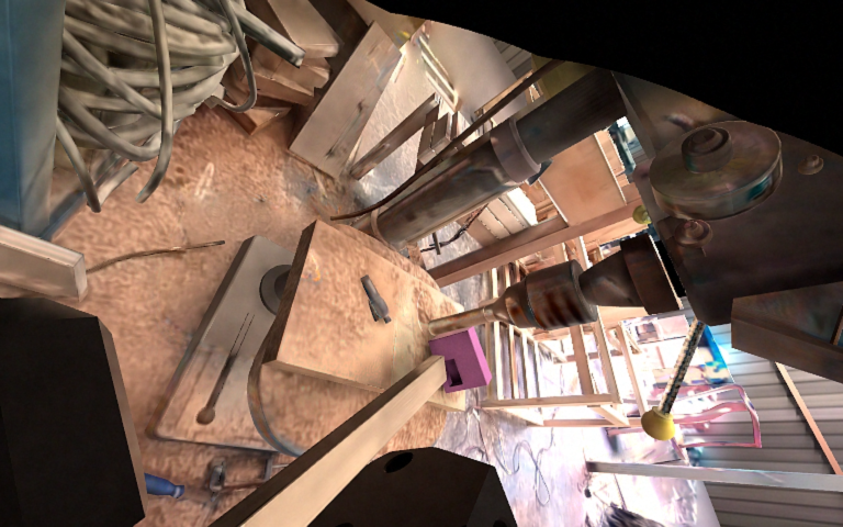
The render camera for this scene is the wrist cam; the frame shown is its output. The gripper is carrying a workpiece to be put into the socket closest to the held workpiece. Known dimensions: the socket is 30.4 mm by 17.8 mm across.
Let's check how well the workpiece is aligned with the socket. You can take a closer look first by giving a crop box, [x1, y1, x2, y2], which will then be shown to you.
[350, 300, 460, 410]
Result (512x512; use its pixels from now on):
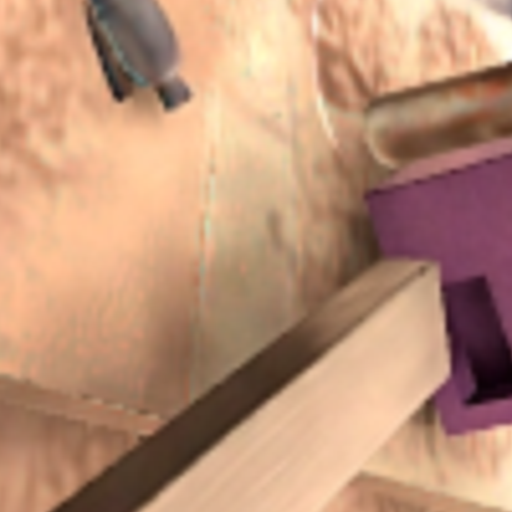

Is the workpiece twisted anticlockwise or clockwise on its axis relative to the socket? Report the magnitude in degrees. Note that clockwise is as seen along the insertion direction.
clockwise, 13.2°

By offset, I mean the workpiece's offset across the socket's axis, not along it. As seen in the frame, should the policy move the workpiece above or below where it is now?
Below

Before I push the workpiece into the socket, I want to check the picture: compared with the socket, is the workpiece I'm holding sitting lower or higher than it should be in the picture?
higher
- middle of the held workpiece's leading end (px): [415, 316]
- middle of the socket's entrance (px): [473, 341]
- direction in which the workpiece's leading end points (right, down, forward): [0.43, -0.04, 0.90]
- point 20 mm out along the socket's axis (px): [446, 371]
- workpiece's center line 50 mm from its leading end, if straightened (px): [329, 397]
